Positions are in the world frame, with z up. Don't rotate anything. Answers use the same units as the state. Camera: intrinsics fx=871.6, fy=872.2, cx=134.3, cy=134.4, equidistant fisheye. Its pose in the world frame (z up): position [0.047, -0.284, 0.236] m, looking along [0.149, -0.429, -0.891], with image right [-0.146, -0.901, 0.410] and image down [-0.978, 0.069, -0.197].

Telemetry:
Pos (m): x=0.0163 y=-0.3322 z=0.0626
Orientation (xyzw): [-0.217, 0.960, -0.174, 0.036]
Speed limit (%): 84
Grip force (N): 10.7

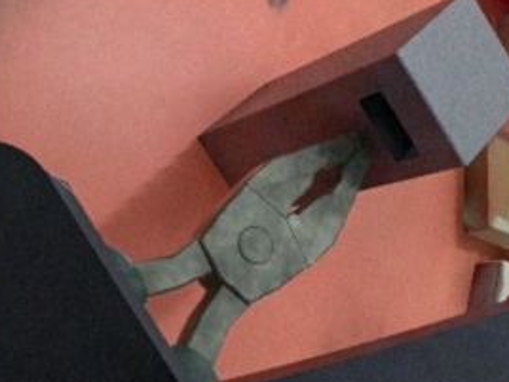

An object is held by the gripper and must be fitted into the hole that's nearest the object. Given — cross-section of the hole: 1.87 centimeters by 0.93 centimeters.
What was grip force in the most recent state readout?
10.7 N
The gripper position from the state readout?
x=0.0163 y=-0.3322 z=0.0626
